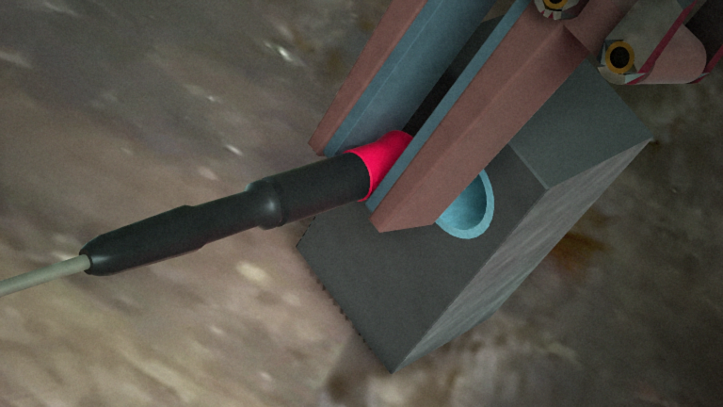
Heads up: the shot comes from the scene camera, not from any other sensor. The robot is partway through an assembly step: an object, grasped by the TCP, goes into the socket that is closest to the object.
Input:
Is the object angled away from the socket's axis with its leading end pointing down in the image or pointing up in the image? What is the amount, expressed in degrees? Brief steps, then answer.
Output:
Leading end at (404, 159)
50 mm back along its center line: (231, 215)
If it were straight, that would be at (237, 231)
The difference has a component of 17.7 px up in the image
At about 4.84 px/mm, that's 17.7 / 4.84 = 3.7 mm
Its back end leans asin(3.7 / 50) = 4° that way, so its leading end points down in the image
=> down, 4°
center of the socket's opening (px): (454, 190)
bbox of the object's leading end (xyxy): [382, 128, 426, 190]
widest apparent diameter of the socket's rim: 83 px
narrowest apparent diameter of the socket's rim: 56 px
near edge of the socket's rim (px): (481, 179)
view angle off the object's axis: 49°
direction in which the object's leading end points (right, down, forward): [0.74, -0.25, 0.63]
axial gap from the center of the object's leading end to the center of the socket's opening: 11.3 mm
